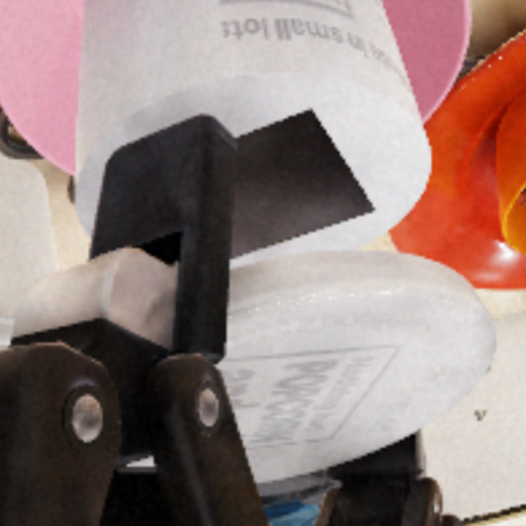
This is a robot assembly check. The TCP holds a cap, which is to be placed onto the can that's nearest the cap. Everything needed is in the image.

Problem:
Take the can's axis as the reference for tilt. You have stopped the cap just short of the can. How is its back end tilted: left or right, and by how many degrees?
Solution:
Right, 4°
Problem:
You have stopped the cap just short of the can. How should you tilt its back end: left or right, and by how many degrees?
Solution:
Left, 4°
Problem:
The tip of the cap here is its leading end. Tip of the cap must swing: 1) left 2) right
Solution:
2
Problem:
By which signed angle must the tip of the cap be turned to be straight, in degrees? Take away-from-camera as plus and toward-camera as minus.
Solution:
-6°
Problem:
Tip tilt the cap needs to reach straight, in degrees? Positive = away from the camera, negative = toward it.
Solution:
-6°
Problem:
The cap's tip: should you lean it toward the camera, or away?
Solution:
toward
